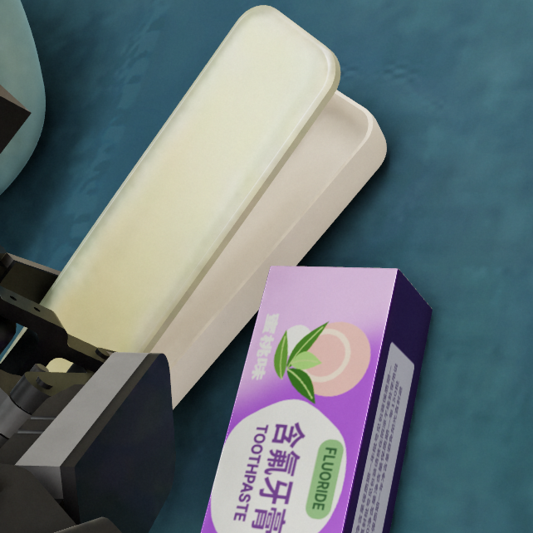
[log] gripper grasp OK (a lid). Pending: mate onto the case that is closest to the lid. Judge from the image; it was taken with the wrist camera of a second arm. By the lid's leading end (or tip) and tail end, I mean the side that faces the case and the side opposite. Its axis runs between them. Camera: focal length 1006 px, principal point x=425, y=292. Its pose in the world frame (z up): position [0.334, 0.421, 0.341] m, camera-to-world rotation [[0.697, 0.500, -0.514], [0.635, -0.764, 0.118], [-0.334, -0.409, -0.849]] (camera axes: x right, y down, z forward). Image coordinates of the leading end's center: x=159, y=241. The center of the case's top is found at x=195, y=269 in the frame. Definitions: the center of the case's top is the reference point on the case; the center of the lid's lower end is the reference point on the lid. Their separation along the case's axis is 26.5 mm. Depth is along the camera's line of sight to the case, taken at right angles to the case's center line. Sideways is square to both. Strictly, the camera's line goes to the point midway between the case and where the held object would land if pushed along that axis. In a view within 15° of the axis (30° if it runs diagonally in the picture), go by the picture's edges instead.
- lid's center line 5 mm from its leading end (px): x=151, y=238
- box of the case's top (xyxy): [17, 82, 371, 477]
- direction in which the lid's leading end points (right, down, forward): [0.36, 0.16, 0.92]
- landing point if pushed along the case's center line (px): x=195, y=269

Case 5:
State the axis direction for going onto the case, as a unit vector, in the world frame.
[0.00, 0.00, -1.00]

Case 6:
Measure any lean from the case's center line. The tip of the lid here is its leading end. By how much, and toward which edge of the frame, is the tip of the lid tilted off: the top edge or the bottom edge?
13° toward the top edge

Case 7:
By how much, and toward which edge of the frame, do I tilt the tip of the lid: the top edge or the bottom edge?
13° toward the bottom edge

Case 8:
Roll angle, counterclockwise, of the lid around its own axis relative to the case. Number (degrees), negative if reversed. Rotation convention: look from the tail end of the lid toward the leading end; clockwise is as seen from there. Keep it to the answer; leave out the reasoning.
-3
